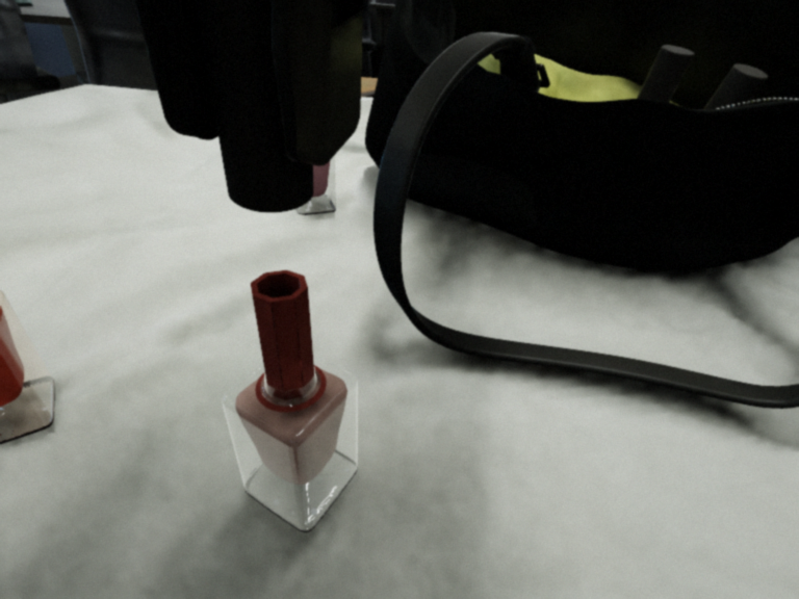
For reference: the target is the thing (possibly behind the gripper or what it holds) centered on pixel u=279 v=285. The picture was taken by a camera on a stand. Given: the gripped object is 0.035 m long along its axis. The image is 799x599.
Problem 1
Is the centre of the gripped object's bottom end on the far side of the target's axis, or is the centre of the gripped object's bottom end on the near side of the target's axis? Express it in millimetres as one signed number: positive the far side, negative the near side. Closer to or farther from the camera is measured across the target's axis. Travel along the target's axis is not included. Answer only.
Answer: 5
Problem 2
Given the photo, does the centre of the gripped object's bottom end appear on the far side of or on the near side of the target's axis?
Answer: far side
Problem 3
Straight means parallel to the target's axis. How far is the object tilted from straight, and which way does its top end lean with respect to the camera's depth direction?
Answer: 7 degrees, top end toward the camera
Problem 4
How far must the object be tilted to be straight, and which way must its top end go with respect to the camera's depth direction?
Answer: 7 degrees, top end away from the camera
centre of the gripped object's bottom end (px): (271, 191)
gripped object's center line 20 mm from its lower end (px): (262, 88)
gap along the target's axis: 20 mm
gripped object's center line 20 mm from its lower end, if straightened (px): (259, 84)
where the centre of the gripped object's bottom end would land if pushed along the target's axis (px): (281, 273)
